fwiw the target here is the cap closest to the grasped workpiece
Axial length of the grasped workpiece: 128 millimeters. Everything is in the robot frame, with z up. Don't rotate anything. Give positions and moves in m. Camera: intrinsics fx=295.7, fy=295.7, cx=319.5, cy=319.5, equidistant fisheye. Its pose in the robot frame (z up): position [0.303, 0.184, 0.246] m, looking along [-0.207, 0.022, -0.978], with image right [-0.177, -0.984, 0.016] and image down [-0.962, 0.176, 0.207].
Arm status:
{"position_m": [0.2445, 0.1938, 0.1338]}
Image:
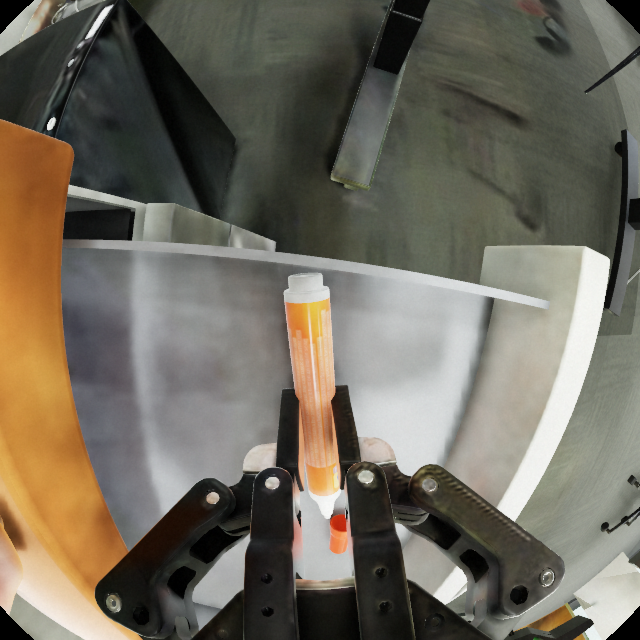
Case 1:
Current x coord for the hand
0.2445 m
